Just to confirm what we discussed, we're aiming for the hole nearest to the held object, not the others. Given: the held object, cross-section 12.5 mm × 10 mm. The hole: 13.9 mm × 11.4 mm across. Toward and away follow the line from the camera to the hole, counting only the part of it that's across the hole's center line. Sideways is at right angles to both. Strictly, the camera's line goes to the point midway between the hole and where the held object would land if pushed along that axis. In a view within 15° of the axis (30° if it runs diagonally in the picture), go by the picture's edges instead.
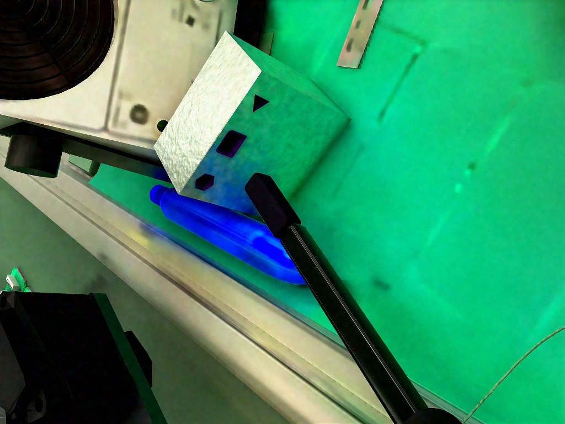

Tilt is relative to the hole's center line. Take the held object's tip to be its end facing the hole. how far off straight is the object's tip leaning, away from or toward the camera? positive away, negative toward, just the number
-2.4°
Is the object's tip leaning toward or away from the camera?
It's leaning toward the camera.
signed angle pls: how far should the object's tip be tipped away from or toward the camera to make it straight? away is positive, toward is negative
+2.4°
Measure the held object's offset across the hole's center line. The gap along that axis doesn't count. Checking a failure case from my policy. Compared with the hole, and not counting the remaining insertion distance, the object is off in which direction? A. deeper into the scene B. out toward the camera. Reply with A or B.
A
